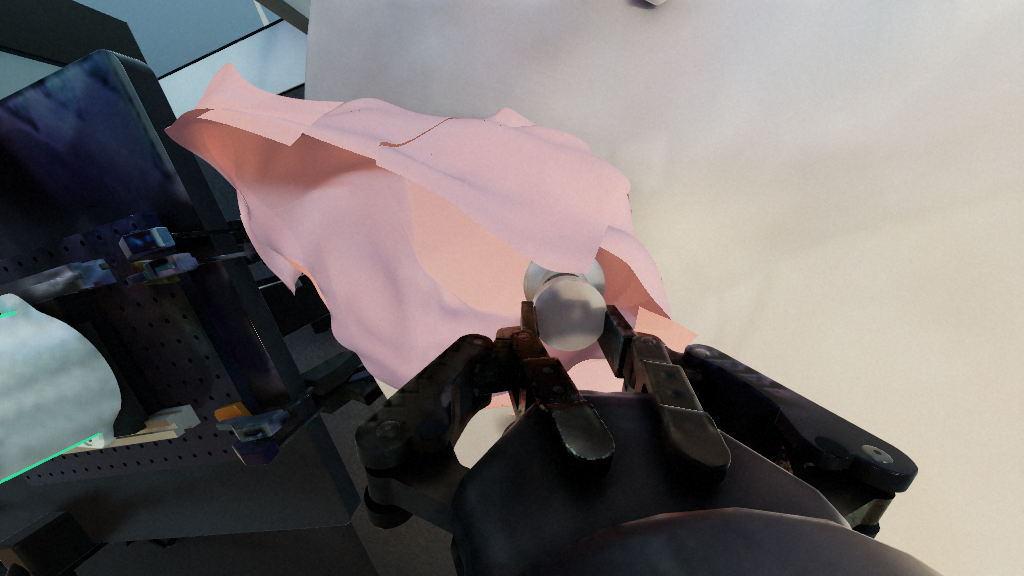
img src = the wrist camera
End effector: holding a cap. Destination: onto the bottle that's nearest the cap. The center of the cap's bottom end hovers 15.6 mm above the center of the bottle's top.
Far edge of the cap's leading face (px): [570, 342]
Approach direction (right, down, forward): [0.13, -0.27, 0.96]
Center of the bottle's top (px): [564, 297]
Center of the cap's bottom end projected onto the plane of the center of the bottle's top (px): [565, 301]
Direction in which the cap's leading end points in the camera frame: [0.05, -0.22, 0.97]

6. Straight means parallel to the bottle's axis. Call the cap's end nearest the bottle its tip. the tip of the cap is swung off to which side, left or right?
left

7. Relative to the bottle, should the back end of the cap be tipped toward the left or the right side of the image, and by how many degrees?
Toward the left side, 5 degrees
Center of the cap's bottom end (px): [566, 309]
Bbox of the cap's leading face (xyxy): [531, 275, 602, 342]
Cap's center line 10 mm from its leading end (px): [569, 315]

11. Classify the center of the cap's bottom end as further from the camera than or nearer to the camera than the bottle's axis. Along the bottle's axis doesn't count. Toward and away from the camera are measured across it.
Further
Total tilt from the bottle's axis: 5°
